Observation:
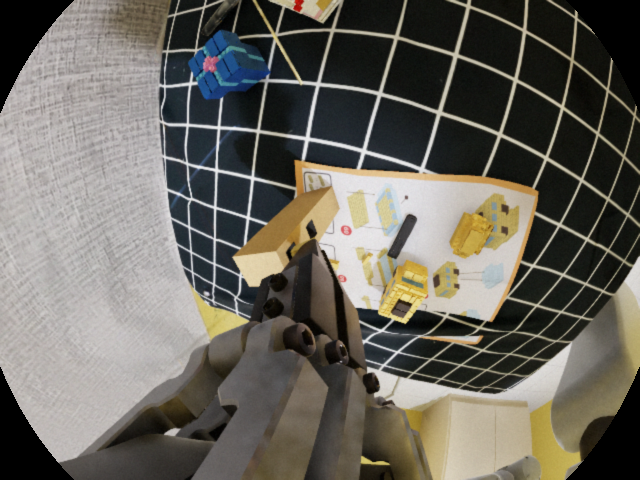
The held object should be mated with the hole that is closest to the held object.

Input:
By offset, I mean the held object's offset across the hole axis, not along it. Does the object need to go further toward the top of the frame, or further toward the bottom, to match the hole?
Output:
Further toward the top
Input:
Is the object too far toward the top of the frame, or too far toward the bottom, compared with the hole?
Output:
Too far toward the bottom
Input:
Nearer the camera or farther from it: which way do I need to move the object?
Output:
Farther from it.
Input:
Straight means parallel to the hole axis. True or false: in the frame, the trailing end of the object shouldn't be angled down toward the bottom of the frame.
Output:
False
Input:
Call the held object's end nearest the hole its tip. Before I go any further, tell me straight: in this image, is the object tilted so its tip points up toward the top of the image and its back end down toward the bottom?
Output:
No
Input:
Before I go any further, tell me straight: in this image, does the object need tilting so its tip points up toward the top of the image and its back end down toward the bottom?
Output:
Yes
